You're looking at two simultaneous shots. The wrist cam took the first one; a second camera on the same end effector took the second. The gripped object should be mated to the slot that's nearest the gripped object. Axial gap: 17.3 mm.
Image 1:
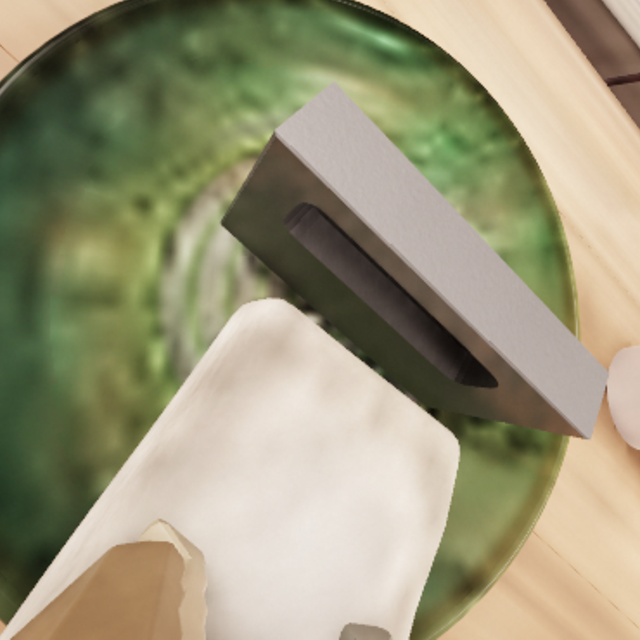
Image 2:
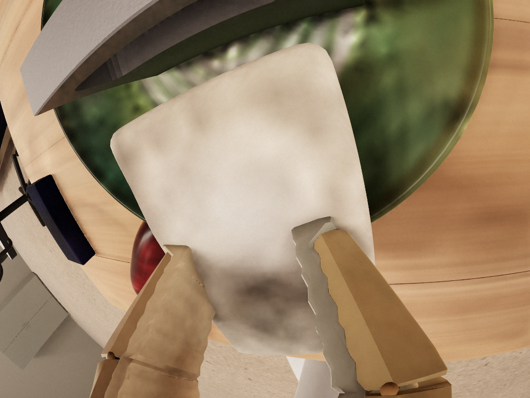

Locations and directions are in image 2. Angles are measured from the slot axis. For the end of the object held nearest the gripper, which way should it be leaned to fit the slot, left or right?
left
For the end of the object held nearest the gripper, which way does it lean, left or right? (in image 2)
right
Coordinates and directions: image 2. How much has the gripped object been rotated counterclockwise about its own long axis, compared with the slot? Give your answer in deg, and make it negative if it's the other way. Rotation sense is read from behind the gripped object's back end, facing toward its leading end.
-8
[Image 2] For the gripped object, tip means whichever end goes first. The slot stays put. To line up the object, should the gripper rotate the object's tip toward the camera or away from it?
Rotate the tip 7° toward the camera.
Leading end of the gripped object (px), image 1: (365, 372)
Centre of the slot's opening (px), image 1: (392, 305)
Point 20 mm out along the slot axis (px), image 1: (349, 368)
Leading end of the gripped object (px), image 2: (200, 85)
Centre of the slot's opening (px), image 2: (160, 39)
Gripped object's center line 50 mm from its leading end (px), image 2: (260, 235)
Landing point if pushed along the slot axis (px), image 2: (182, 31)
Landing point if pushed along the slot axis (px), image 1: (400, 319)
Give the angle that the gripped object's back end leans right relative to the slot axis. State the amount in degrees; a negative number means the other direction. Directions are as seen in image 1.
6
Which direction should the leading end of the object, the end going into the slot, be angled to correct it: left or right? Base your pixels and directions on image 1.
right
